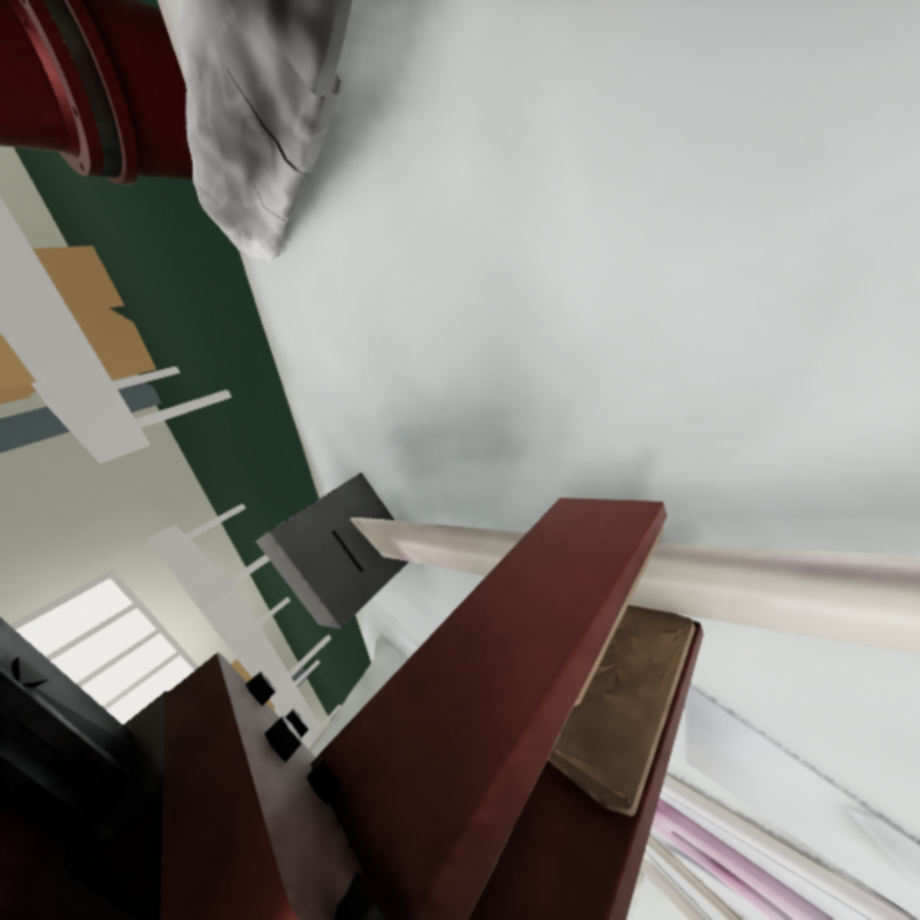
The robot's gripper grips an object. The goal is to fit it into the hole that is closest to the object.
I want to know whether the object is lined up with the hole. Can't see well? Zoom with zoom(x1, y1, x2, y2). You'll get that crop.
zoom(270, 420, 500, 650)
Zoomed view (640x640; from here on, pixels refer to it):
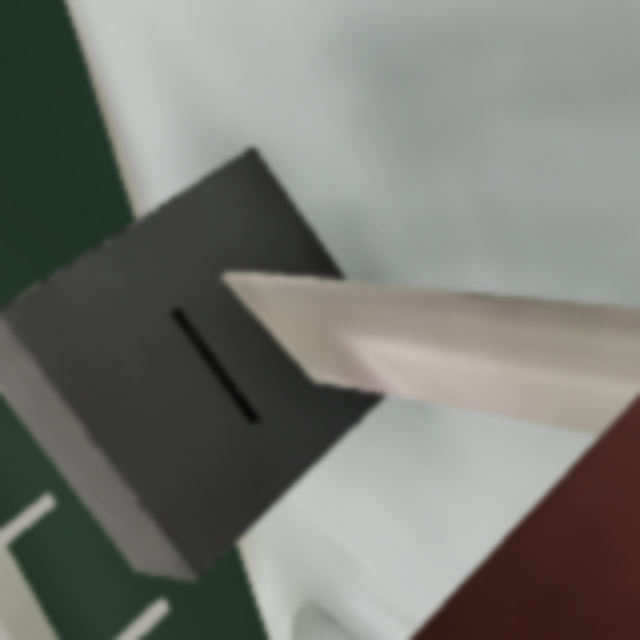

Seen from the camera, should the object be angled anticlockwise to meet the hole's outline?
No

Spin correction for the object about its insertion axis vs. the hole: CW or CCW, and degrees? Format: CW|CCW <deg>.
CW 10.1

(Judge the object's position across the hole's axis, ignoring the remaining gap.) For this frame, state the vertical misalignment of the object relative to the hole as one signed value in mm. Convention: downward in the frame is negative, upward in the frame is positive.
+3.9 mm

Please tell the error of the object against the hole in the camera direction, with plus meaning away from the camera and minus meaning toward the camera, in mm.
+3.4 mm

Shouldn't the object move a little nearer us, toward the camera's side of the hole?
Yes

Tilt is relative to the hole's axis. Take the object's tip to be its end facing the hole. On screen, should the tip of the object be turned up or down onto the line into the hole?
down

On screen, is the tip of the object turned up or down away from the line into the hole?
up

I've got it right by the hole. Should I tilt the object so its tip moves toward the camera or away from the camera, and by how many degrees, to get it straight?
Tip away from the camera, 4.0°

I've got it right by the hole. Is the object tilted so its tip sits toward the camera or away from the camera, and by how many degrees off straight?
Tip toward the camera, 4.0°
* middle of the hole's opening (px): (216, 368)
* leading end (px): (269, 327)
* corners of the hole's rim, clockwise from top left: (170, 313), (179, 307), (262, 421), (254, 428)
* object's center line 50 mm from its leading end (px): (466, 351)
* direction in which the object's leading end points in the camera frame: [-0.70, 0.10, 0.71]
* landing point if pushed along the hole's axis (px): (229, 341)
